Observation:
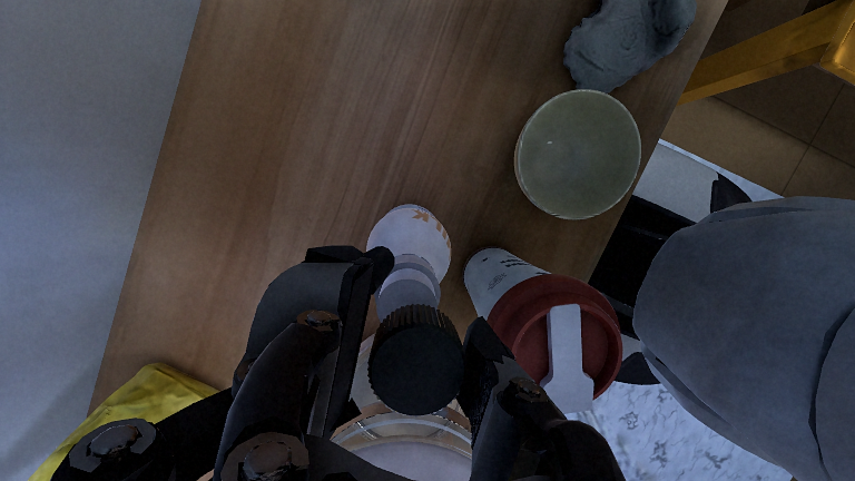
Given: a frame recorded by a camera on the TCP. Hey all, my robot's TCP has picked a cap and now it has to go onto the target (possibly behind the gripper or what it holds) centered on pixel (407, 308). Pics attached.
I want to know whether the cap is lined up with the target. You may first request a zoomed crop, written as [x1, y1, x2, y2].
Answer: [370, 250, 520, 400]
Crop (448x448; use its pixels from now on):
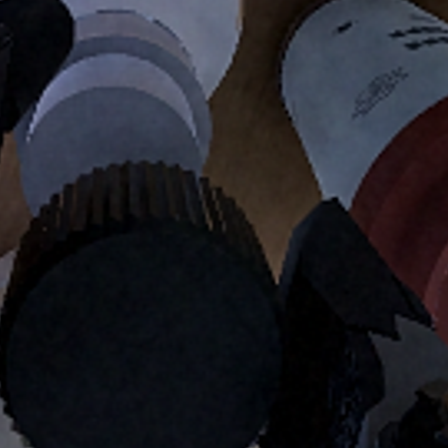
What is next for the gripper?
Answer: Tilt the cap's tail end 4° away from the camera, pivoting on its leading end. Move the cap 3.7 mm left and 5.9 mm toward the camera. Then guide it straight on.
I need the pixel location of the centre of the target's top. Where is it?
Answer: (111, 173)
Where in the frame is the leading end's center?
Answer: (139, 283)
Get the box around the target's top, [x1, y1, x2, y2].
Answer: [20, 84, 201, 259]
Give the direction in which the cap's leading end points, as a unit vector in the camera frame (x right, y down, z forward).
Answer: [-0.06, -0.11, 0.99]
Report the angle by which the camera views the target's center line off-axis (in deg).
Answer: 22
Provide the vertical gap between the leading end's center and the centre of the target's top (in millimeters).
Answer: 20.9
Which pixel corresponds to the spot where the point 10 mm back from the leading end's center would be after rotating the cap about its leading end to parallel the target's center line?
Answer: (141, 327)
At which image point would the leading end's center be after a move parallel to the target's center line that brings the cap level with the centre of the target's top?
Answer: (137, 212)
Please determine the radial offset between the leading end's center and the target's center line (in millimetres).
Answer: 7.0
